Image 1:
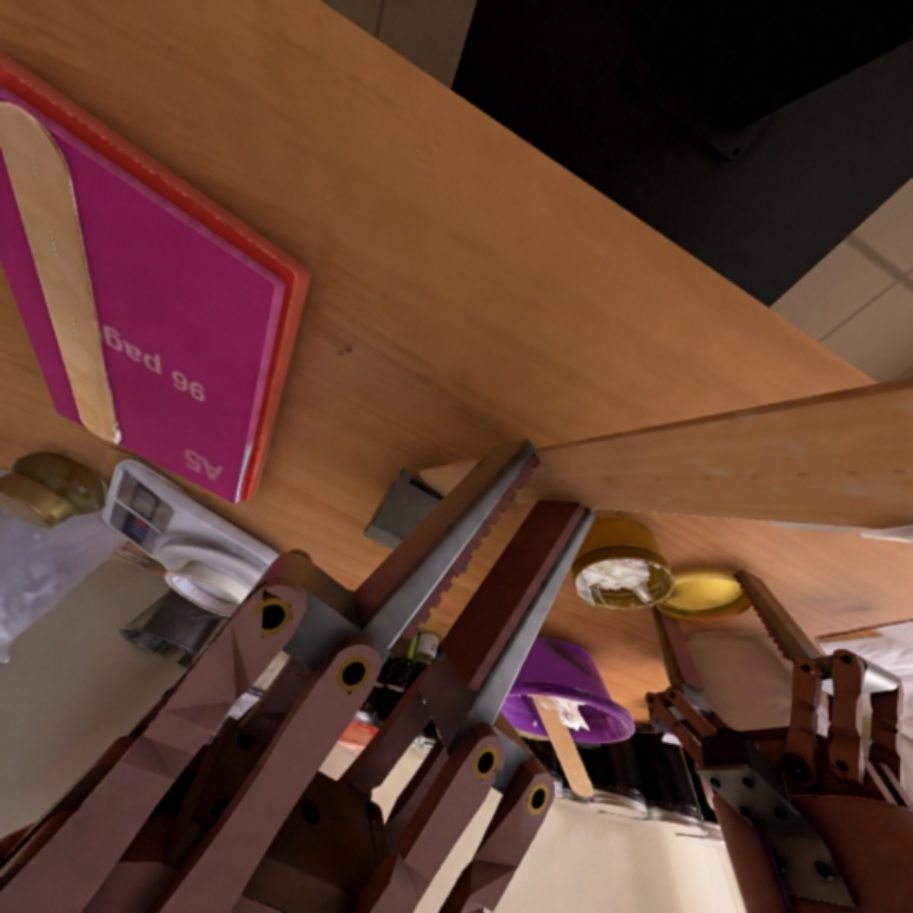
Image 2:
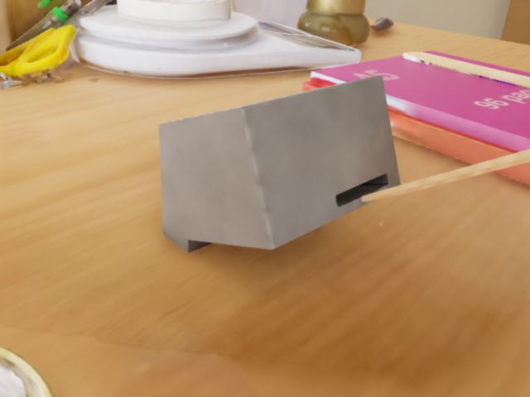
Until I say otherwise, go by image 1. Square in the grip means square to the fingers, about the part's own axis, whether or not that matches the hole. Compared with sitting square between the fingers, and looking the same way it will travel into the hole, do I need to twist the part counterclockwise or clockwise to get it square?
clockwise

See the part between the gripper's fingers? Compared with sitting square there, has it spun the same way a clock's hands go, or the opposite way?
It has spun the opposite way to a clock's hands, by 3°.

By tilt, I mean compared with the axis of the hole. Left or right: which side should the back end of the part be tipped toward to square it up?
Left

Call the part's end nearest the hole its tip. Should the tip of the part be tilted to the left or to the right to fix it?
The tip should be tilted to the right.

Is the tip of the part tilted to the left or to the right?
The tip is tilted to the left.

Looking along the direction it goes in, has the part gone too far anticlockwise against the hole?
No

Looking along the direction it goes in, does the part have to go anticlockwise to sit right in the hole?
Yes

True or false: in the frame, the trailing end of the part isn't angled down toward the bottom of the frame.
False

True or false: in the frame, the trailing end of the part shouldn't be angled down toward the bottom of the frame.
True

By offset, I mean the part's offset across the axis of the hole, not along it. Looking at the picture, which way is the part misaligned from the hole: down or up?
Up
